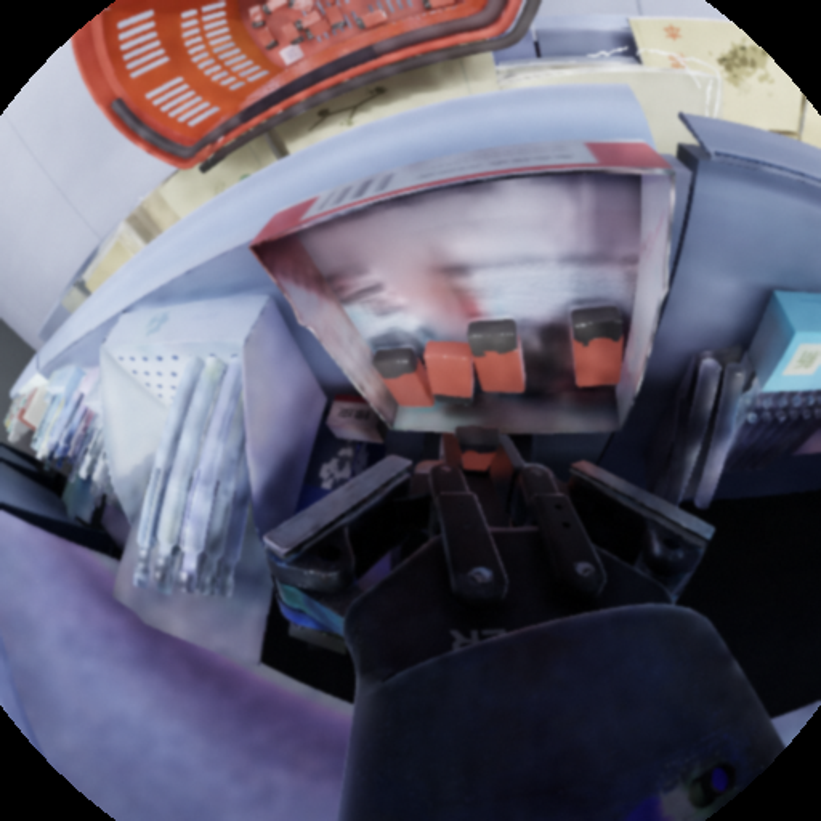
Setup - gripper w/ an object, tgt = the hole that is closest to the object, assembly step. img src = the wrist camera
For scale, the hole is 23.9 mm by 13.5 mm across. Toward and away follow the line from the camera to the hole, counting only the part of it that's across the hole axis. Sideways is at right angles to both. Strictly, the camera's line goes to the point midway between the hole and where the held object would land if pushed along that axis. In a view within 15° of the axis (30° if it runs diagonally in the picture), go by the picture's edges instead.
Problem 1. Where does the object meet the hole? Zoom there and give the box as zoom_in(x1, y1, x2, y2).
zoom_in(370, 380, 540, 550)
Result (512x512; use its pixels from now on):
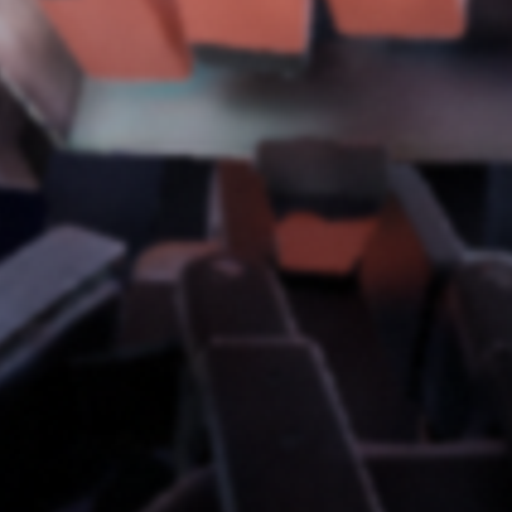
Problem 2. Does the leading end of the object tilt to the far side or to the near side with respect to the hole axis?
Far side
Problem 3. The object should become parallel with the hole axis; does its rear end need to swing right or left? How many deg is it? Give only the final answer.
13° left
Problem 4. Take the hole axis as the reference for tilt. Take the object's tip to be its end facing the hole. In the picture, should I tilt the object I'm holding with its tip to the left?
No
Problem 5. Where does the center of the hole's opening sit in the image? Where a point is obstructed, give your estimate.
[300, 260]
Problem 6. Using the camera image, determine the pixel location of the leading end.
[292, 243]
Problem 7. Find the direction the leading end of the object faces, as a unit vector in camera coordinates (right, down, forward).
[0.04, 0.40, 0.91]
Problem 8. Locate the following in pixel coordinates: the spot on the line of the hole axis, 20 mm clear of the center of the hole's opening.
[276, 218]
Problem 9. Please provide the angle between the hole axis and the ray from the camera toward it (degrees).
25
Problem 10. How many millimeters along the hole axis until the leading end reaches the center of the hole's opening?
6.5 mm
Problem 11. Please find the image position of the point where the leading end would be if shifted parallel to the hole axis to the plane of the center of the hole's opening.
[299, 256]
